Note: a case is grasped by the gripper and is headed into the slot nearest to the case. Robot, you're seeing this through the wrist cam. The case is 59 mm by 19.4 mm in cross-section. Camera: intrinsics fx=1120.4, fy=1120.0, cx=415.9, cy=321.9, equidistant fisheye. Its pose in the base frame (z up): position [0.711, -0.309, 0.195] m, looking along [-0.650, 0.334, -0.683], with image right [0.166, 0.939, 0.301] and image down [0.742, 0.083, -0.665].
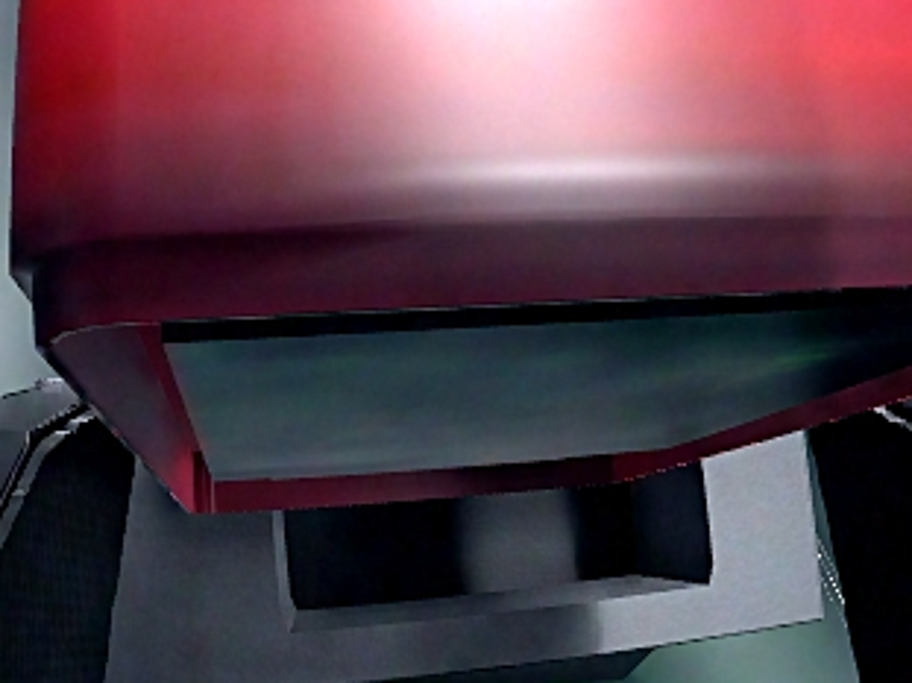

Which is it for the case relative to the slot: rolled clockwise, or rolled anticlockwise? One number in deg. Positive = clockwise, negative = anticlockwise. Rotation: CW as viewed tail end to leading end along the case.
1
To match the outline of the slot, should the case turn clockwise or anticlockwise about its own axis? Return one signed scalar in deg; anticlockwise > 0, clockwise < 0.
1
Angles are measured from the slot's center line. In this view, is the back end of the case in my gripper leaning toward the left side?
No
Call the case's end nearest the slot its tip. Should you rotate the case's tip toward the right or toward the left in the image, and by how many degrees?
Toward the right, 4°
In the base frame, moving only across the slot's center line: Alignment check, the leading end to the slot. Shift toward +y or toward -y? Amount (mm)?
+y, 13 mm
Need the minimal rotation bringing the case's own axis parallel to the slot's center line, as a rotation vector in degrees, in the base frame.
[4, 3, -1]
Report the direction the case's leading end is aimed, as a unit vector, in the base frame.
[-0.49, 0.20, -0.85]
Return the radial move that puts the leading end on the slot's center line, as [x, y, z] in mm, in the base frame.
[13.7, 13.4, -4.3]
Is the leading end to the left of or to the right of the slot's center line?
left
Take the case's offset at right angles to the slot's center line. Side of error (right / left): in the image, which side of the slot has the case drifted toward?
Left
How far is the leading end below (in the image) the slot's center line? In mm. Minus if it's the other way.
-14
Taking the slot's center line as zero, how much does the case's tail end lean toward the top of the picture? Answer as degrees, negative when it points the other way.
3
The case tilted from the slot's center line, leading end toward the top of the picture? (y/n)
no
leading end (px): (400, 430)
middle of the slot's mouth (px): (498, 535)
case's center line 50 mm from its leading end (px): (474, 358)
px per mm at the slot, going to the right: 7.2
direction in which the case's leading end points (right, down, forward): [-0.15, 0.22, 0.96]
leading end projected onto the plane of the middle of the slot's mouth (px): (399, 432)
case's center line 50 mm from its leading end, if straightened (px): (437, 383)
